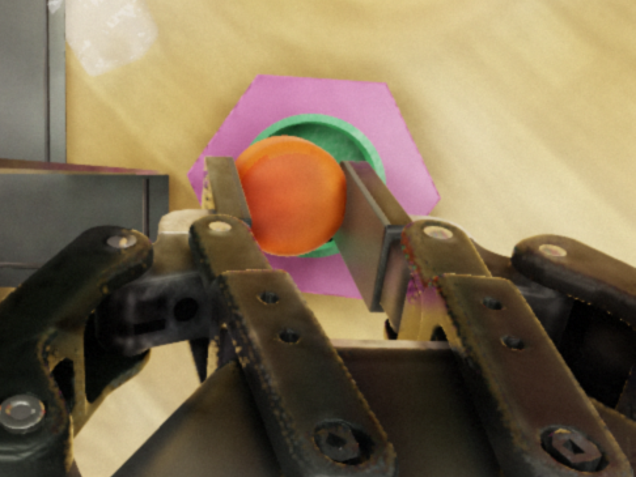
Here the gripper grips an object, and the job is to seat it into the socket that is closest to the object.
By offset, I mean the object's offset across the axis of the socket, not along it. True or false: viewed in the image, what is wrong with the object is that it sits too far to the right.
False

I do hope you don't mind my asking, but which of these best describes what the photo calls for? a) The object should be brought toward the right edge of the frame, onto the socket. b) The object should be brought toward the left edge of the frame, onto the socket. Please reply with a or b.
a

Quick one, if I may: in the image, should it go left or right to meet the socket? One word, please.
right

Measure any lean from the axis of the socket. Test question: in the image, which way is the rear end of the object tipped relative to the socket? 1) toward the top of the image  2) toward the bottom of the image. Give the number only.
2

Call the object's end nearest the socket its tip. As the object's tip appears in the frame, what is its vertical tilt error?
Tip tilted up

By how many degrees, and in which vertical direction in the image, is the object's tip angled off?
10° up

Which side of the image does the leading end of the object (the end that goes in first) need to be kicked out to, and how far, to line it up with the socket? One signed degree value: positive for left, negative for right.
-10°

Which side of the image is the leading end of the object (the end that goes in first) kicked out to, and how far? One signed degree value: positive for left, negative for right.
10°

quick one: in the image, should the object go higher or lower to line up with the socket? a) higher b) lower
a

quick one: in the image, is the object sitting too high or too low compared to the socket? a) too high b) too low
b

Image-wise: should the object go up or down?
Up
